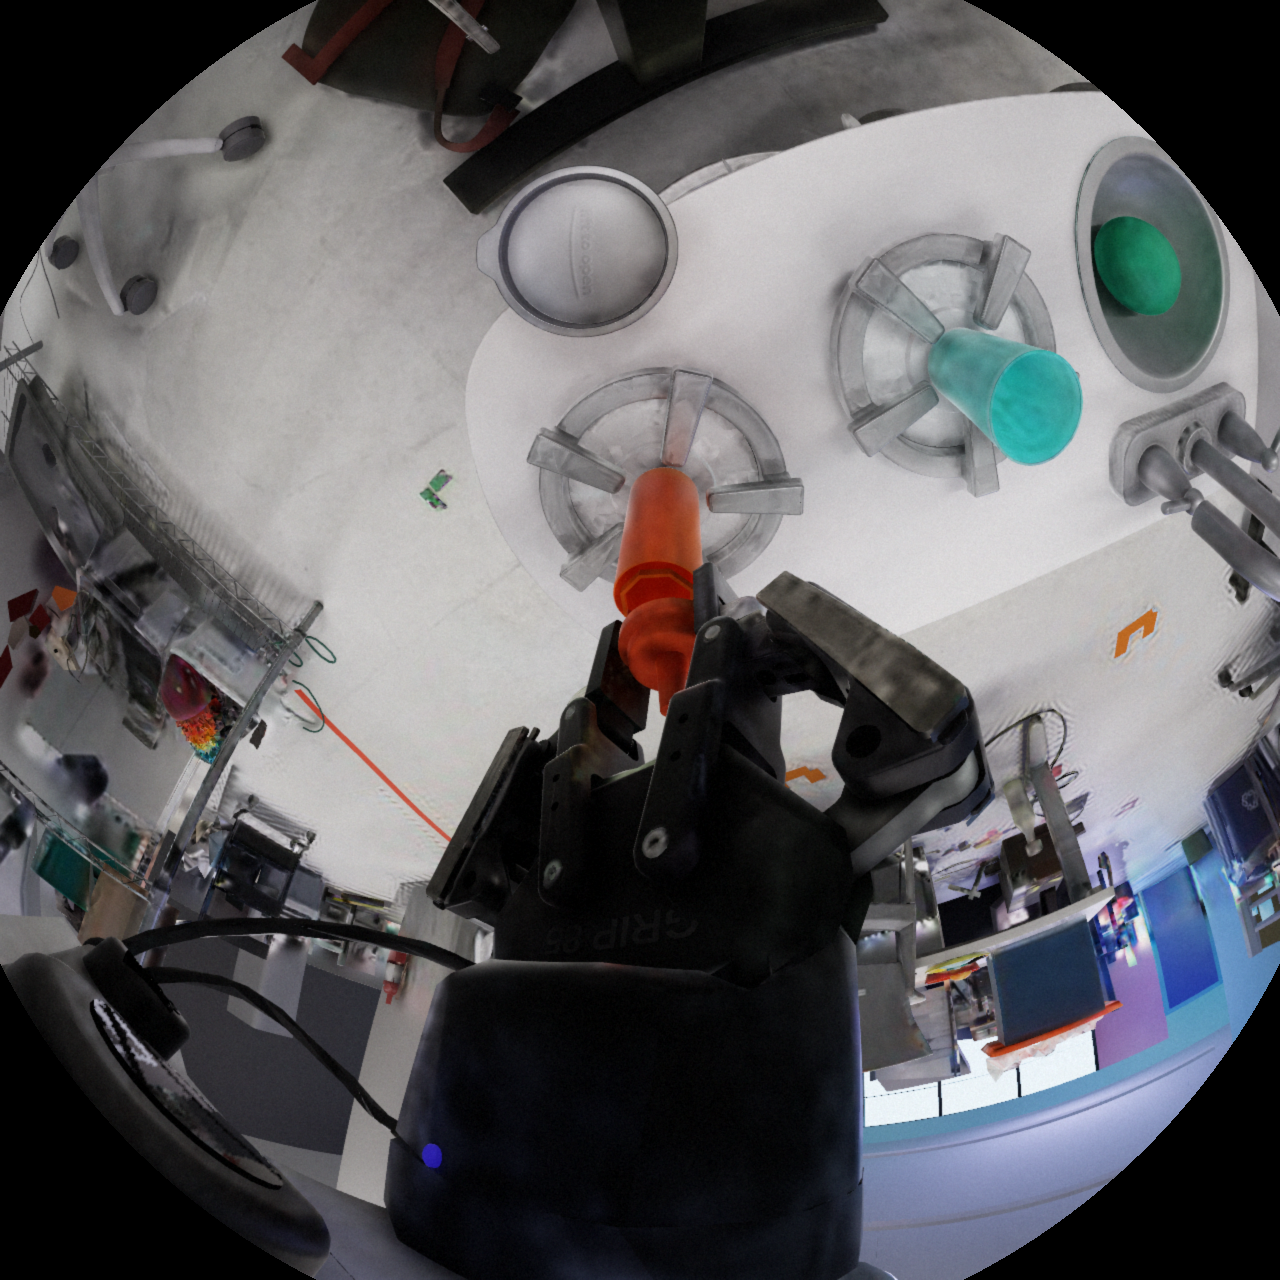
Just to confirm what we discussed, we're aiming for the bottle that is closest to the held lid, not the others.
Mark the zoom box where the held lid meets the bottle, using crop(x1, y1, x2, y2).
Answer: crop(560, 510, 810, 760)
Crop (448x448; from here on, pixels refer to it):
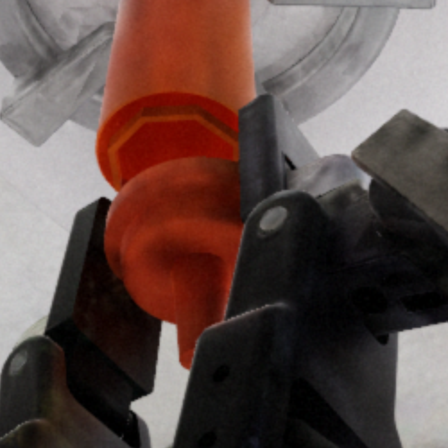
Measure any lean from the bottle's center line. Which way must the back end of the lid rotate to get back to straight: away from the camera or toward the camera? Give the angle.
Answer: Away from the camera, 3°
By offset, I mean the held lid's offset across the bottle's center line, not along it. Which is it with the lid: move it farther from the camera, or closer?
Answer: Move it farther from the camera, 7.5 mm.
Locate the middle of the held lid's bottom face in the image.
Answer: (201, 231)
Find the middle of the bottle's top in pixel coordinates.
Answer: (175, 167)
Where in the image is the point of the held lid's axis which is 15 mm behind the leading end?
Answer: (200, 287)
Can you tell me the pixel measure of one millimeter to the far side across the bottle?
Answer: 3.6
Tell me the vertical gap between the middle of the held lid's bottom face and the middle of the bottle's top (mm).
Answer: 27.0
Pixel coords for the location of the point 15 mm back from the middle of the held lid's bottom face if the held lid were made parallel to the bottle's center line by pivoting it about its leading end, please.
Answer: (200, 291)
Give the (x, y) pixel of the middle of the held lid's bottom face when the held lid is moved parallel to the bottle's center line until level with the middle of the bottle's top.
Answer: (202, 140)
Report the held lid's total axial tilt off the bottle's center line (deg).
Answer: 3
